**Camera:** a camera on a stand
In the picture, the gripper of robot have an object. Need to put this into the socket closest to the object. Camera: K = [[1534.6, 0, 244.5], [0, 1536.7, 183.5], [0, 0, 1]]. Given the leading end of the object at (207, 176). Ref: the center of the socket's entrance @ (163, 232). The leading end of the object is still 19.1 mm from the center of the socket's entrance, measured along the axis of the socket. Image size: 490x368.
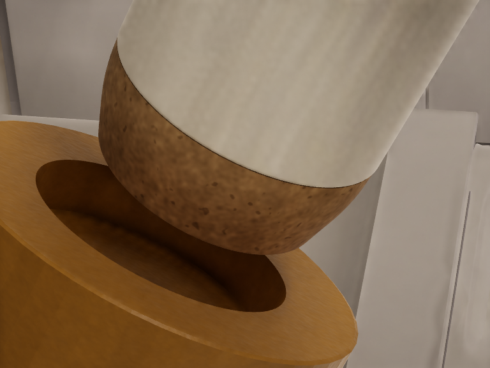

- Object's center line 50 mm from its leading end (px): (278, 46)
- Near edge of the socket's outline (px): (139, 276)
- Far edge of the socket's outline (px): (182, 195)
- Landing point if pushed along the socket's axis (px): (180, 228)
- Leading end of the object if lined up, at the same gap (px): (190, 179)
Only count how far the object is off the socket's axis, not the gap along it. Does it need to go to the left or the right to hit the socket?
left
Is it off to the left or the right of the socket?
right
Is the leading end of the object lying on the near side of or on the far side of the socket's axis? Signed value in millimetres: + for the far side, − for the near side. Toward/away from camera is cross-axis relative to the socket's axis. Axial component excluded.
11.2
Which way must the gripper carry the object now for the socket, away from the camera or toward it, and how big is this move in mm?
Toward the camera, 11.2 mm.
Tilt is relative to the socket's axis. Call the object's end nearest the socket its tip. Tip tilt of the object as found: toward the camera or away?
As found, the tip is tilted 12.4° away from the camera.
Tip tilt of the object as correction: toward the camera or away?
As correction, the tip should be tilted 12.4° toward the camera.
